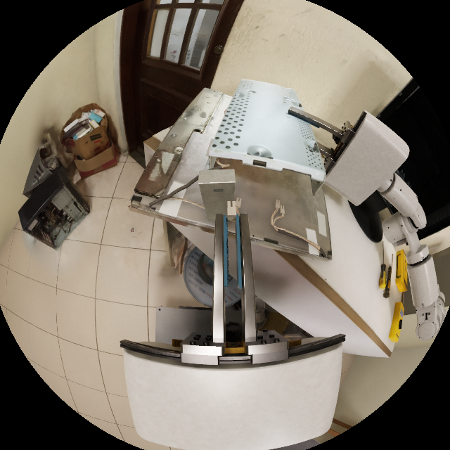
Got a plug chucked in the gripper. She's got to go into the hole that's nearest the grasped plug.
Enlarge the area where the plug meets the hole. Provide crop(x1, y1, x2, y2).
crop(190, 150, 290, 250)
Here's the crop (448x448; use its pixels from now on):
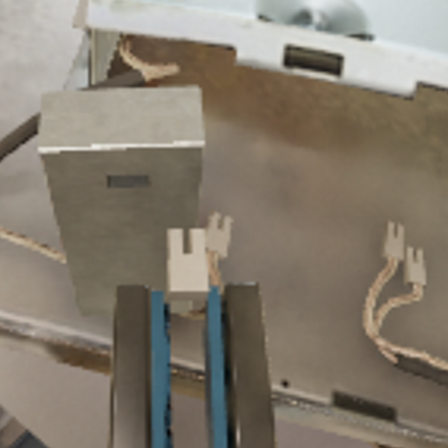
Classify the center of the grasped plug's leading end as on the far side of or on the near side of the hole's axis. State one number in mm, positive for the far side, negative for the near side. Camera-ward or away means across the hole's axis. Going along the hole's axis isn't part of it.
2
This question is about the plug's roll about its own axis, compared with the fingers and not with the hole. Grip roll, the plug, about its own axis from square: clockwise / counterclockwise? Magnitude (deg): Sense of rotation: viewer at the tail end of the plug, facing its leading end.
Hard to tell from this view: probably between 22 deg clockwise and 15 deg counterclockwise. I'd look again from closer, or from another side.
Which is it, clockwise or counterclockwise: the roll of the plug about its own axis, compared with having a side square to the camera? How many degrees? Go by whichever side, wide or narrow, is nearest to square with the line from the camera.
Hard to tell from this view: somewhere between 29 deg clockwise and 8 deg counterclockwise. I'd look again from closer, or from another side.
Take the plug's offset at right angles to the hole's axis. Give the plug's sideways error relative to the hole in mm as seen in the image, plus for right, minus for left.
+10 mm
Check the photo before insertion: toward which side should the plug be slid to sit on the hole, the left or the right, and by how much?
The left, 10 mm
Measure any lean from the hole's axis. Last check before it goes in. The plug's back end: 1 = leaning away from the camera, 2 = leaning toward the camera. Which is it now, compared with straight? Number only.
2
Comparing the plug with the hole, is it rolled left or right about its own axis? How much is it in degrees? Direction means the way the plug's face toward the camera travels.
Can't tell exactly from this view: somewhere between 20 deg left and 17 deg right. I'd look again from closer, or from another side.
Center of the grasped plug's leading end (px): [186, 233]
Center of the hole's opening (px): [128, 181]
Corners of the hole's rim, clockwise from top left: [106, 175], [149, 174], [149, 186], [108, 188]
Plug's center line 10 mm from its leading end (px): [188, 280]
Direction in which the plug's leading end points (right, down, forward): [-0.02, -0.87, 0.49]
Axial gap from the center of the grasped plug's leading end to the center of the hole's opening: 10 mm
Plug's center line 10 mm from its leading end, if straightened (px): [189, 284]
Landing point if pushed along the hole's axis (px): [183, 184]
